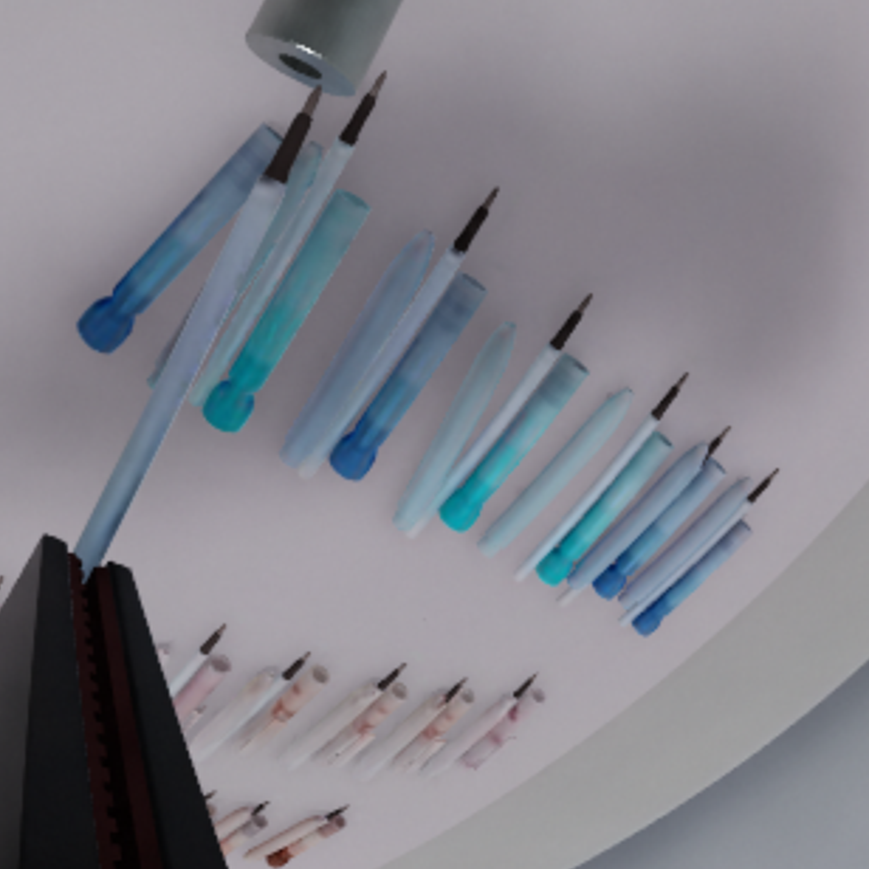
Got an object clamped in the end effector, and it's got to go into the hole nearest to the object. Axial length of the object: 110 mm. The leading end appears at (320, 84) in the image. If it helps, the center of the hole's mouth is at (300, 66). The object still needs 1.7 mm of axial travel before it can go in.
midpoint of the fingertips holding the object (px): (61, 607)
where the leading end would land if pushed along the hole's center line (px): (324, 77)
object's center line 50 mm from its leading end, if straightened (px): (197, 326)
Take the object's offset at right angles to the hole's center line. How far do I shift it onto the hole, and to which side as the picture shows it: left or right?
5 mm to the left
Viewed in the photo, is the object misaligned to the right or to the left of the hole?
Right
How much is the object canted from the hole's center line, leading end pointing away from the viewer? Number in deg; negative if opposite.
8
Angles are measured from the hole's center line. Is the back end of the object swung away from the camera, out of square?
No
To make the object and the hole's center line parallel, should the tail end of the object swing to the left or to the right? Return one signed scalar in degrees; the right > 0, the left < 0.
-1
